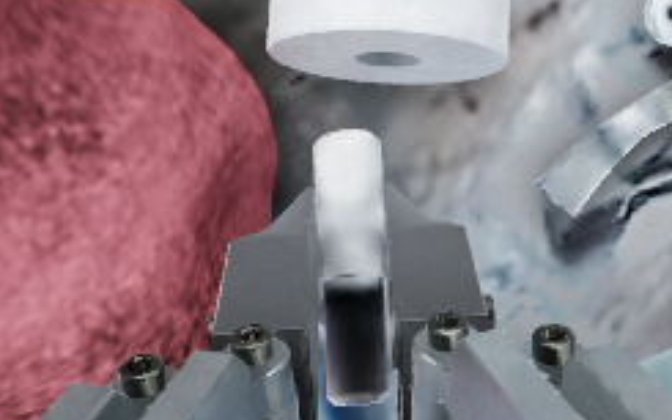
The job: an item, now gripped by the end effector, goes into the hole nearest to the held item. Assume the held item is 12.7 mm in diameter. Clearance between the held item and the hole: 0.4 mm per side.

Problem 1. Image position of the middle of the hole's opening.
(387, 59)

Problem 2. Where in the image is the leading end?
(347, 137)

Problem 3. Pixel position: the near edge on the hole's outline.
(388, 51)

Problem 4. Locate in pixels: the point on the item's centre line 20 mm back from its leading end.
(351, 240)

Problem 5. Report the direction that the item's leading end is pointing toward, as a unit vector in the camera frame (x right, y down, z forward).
[-0.07, -0.94, 0.33]

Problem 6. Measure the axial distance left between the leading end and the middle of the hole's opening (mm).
16.5

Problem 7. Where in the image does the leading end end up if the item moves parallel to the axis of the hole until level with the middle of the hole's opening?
(351, 53)

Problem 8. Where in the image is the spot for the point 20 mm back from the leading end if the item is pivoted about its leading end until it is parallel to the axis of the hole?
(341, 242)

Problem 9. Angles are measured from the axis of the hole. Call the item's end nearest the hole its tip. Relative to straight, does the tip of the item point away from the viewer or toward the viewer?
away

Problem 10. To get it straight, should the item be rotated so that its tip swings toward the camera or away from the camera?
Toward the camera

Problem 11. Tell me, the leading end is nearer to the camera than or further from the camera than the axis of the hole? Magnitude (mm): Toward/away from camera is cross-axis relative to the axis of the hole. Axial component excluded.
Can't tell exactly from this view: somewhere between 8.0 mm nearer and 3.0 mm further. A closer look or another angle would help.

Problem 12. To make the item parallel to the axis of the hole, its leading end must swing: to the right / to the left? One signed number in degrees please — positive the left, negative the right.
-6

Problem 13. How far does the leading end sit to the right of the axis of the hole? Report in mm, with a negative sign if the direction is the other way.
-7.1

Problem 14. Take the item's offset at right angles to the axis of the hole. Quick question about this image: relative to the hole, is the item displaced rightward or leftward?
It's displaced leftward.
